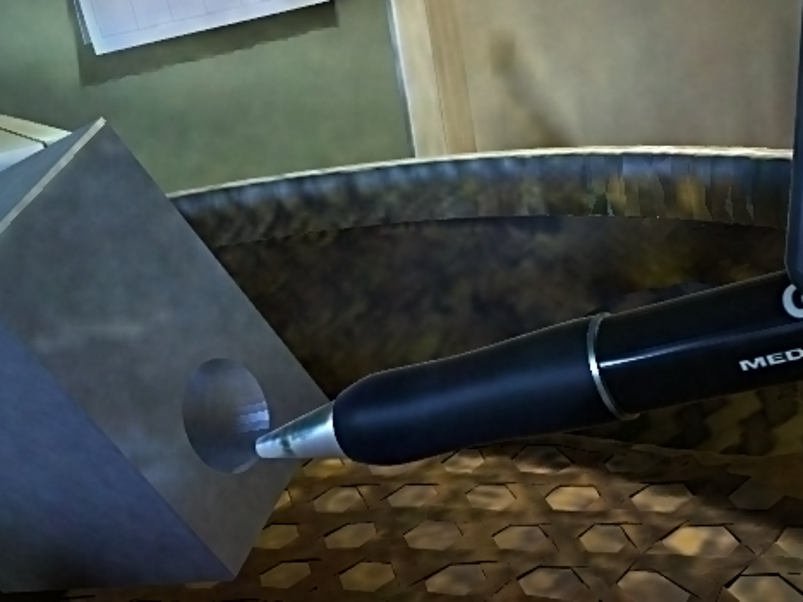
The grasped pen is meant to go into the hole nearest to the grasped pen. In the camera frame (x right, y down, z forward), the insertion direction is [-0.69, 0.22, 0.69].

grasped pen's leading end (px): (262, 447)
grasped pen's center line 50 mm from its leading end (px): (635, 361)
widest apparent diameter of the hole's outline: 116 px
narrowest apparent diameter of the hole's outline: 85 px
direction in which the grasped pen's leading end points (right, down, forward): [-0.75, 0.26, 0.61]
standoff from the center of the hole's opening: 9.9 mm
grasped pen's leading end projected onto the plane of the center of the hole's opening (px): (211, 456)
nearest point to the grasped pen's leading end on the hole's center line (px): (277, 404)
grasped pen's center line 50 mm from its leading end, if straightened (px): (619, 386)
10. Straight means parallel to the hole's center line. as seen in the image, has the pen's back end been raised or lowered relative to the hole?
it's been raised.
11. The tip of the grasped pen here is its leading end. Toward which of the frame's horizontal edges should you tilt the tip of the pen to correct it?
Toward the top edge
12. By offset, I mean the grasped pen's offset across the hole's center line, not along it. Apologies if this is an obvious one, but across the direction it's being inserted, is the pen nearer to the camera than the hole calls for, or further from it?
nearer
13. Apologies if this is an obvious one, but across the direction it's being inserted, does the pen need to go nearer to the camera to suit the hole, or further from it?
further
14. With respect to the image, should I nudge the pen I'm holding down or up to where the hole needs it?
up
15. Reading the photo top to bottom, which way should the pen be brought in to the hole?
Toward the top
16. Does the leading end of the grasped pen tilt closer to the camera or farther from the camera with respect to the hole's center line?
closer
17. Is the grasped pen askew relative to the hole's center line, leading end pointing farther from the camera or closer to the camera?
closer
